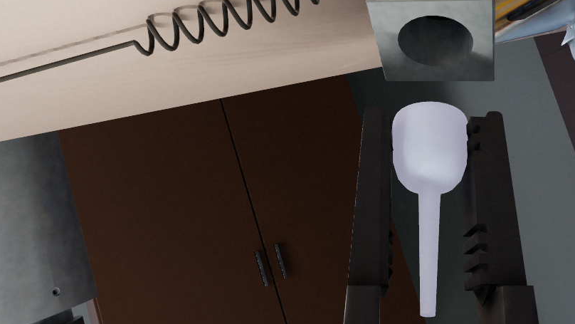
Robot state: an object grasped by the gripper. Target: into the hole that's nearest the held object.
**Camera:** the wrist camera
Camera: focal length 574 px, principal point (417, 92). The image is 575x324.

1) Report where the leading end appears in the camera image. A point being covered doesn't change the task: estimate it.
(430, 121)

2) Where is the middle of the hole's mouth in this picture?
(435, 42)

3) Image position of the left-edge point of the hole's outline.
(397, 38)

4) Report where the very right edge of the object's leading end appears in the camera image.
(468, 123)

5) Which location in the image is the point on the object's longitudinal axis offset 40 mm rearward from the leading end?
(428, 289)

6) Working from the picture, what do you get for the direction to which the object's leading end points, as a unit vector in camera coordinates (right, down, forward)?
[0.02, -0.82, 0.57]

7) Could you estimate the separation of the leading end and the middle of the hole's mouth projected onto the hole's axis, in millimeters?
18 mm

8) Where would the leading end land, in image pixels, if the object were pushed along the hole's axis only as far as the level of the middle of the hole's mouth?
(435, 63)

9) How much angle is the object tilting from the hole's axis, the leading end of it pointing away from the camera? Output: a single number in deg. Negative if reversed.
-2

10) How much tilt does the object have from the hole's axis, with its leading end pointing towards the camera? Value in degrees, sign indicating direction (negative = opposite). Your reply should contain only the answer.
2

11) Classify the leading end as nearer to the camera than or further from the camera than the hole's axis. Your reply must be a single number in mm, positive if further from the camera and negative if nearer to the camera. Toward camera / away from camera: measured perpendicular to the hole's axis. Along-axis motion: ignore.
8

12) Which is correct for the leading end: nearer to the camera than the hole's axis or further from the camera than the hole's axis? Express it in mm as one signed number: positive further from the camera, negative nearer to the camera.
8

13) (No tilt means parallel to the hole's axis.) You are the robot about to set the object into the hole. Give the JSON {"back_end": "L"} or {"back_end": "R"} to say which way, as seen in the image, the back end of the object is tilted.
{"back_end": "R"}

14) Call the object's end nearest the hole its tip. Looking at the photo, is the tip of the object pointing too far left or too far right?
It's pointing too far left.
